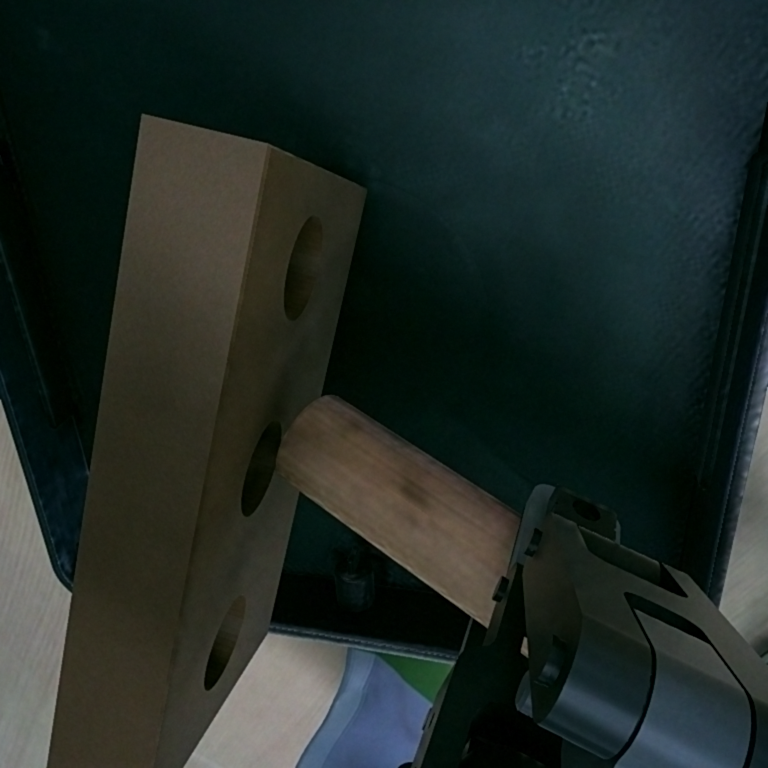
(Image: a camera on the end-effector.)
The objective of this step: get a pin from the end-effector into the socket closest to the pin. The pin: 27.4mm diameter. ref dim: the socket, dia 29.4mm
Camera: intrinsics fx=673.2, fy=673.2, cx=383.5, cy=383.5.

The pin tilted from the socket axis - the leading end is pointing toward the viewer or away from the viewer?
Away

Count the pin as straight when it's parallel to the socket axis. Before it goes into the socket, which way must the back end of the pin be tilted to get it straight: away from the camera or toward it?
The back end must be tilted 13° away from the camera.

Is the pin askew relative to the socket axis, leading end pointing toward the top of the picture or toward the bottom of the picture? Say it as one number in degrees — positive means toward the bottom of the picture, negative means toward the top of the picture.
-17

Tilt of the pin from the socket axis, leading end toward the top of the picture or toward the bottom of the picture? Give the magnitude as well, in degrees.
17 deg up

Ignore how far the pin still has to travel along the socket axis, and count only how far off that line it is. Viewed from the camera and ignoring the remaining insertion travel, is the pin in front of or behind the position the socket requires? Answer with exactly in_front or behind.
in_front

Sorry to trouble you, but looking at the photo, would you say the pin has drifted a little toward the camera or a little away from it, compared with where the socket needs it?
toward

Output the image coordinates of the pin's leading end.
(307, 435)

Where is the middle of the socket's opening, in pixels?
(262, 467)

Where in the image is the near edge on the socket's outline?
(248, 465)

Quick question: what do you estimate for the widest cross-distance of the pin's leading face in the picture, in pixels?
98

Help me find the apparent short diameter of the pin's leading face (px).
40

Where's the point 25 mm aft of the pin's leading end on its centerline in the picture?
(377, 483)

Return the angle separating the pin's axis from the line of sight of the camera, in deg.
66

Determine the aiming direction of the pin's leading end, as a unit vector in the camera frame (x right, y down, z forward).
[-0.79, -0.49, 0.36]

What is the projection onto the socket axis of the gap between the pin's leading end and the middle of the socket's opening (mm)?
11.6

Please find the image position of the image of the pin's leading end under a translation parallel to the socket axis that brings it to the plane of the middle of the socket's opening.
(269, 423)
